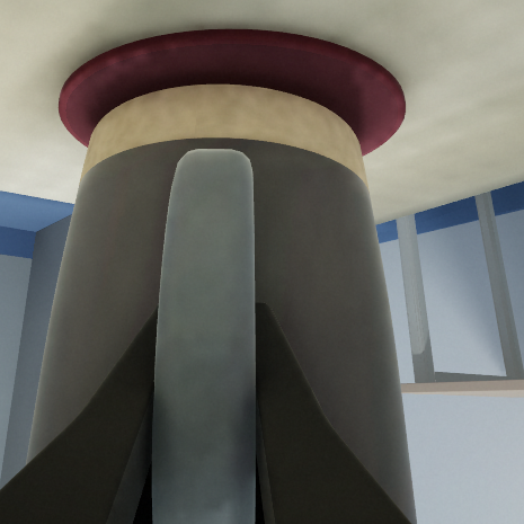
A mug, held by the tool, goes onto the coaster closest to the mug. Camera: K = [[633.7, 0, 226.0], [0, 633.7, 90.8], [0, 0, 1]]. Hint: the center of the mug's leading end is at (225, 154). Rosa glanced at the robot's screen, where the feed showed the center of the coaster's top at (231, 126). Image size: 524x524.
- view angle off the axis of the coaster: 66 deg

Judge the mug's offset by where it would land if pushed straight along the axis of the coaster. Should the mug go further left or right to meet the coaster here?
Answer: right

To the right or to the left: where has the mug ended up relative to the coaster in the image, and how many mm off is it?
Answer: To the left, 2 mm

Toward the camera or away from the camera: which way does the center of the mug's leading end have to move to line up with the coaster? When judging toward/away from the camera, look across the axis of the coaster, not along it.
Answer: toward

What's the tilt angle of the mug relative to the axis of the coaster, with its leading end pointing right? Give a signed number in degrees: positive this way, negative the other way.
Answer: 1
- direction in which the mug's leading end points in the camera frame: [0.02, -0.84, 0.54]
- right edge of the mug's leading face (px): (360, 157)
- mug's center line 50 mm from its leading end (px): (221, 345)
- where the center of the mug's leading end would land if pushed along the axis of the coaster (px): (225, 137)

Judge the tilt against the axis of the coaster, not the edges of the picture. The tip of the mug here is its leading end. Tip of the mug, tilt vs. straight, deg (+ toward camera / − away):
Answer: -5°

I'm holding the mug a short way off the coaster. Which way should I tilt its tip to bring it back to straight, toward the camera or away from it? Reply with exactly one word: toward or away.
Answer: toward
